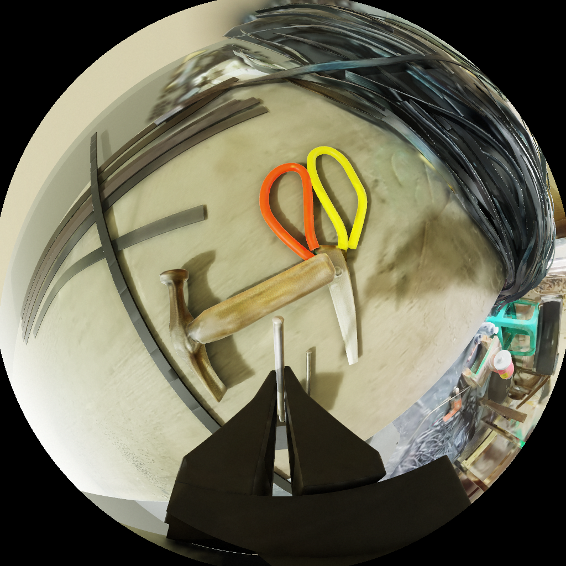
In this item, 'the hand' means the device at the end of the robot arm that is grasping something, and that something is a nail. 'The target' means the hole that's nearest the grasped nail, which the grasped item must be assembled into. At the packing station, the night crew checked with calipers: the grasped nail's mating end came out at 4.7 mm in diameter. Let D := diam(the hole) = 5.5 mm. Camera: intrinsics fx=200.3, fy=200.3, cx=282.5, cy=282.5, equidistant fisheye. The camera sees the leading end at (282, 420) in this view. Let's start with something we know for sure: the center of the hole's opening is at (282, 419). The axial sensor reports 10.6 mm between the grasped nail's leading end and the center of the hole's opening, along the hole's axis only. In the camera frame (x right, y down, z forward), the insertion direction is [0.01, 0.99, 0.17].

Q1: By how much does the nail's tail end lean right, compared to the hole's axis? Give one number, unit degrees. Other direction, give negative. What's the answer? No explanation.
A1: 0
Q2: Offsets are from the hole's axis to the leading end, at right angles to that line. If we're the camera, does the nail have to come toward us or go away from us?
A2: away from us
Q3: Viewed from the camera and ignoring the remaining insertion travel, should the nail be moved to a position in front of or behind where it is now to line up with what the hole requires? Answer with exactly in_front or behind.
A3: behind
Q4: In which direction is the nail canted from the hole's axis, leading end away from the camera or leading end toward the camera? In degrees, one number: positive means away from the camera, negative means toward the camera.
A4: +15
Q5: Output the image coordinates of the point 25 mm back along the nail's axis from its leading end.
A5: (281, 404)
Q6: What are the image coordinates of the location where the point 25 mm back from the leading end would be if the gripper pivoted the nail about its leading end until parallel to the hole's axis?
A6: (281, 396)
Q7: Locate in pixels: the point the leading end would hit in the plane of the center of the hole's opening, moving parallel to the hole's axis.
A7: (282, 428)
